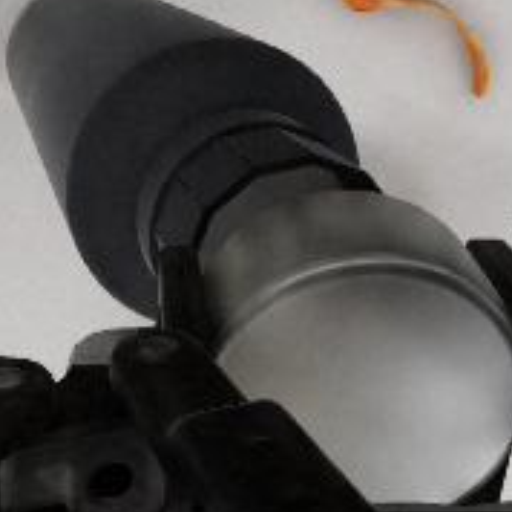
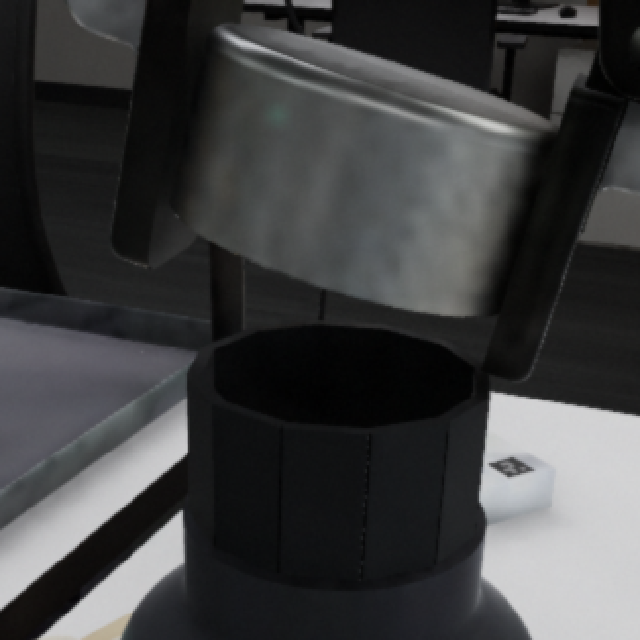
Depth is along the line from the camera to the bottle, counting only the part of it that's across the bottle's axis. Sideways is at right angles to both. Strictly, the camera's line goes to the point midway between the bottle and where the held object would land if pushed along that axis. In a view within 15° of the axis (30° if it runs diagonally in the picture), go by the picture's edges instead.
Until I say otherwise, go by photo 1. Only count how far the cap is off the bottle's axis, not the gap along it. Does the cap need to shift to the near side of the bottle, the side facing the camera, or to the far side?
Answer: near
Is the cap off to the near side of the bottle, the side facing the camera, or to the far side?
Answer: far
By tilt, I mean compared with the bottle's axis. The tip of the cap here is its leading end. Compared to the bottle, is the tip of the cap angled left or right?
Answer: Right.
